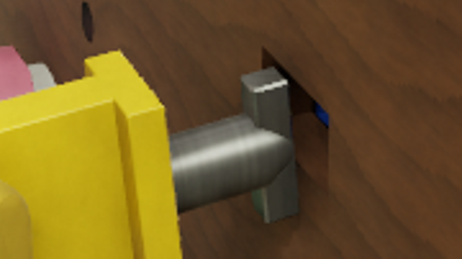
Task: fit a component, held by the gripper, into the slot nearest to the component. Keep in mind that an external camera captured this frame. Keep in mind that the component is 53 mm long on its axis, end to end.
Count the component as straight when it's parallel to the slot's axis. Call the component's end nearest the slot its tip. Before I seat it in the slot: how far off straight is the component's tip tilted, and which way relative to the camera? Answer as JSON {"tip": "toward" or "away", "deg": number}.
{"tip": "toward", "deg": 2.6}
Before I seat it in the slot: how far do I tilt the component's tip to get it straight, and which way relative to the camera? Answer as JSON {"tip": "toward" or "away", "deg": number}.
{"tip": "away", "deg": 2.6}
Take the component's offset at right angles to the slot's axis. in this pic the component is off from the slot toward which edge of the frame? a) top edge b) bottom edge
b
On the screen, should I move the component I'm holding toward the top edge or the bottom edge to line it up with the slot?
top
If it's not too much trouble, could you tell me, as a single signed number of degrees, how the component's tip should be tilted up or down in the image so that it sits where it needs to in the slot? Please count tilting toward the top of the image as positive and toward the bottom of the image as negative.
-5.1°
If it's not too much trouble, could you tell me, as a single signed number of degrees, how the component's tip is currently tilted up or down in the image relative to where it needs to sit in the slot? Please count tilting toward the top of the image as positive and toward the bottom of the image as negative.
+5.1°
